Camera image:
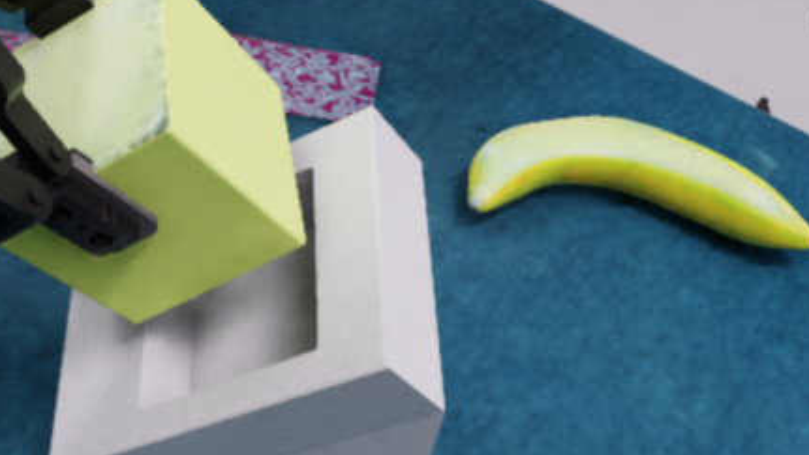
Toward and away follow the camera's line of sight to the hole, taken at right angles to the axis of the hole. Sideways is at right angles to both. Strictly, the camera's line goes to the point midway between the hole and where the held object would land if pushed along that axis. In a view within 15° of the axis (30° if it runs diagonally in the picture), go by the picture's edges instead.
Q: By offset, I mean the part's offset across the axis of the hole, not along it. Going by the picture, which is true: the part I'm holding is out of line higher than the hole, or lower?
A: higher

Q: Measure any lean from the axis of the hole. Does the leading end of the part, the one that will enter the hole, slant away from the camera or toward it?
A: away

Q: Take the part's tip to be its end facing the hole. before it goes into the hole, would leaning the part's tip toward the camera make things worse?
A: no

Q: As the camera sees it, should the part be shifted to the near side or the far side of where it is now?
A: the near side

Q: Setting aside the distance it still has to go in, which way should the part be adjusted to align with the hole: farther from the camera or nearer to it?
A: Nearer

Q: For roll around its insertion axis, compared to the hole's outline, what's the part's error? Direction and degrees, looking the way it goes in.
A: Counterclockwise 6°
